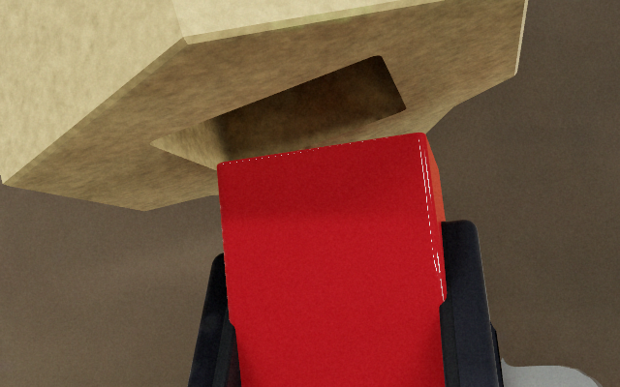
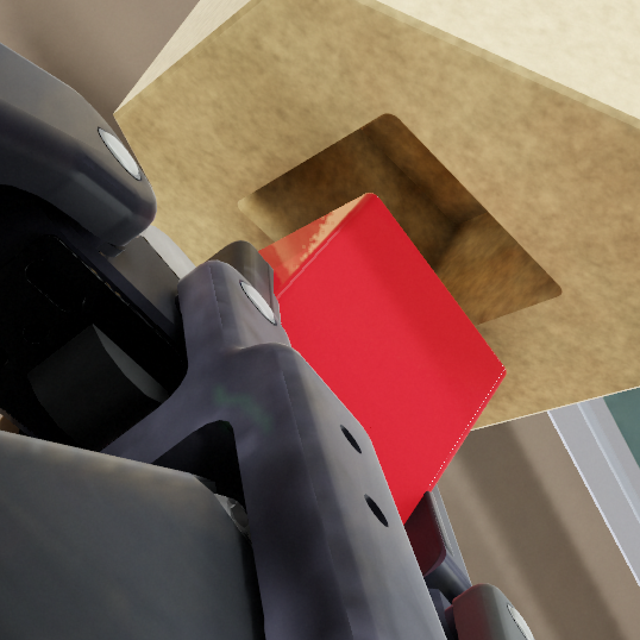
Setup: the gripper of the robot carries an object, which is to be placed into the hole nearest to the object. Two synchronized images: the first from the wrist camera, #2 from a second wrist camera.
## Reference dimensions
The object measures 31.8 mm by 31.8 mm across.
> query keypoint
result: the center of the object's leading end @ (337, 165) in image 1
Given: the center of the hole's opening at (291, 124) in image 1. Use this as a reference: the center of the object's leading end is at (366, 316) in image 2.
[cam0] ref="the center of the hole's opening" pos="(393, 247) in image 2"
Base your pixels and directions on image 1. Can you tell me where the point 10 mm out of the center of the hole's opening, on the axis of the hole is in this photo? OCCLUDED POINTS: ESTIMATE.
(310, 182)

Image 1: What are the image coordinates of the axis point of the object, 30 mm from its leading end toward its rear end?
(357, 348)

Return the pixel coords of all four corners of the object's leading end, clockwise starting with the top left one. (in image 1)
(213, 162), (424, 130), (438, 168), (271, 192)

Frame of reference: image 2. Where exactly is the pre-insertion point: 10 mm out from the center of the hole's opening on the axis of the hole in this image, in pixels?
(367, 298)

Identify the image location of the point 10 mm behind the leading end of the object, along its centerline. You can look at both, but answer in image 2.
(332, 358)

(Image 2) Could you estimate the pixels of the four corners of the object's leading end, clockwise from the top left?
(234, 263), (374, 188), (511, 373), (360, 421)

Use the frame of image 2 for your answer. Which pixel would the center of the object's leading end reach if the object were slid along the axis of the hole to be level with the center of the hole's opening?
(386, 277)

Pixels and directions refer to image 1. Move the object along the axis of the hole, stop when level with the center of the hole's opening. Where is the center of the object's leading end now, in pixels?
(322, 123)

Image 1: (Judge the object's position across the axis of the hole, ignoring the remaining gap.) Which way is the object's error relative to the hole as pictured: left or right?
Right

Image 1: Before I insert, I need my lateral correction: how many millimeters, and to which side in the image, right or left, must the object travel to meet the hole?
5.0 mm, left

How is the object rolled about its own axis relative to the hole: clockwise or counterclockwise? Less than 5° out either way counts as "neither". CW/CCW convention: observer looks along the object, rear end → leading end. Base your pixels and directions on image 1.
neither

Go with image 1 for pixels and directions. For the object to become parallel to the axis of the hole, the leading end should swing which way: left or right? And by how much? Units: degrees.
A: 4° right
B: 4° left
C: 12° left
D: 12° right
C

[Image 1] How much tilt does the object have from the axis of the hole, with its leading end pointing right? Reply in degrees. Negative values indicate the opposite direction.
12

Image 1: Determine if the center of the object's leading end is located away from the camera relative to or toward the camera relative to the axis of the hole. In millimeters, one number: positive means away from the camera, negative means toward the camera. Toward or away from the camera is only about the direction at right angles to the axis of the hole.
5.2
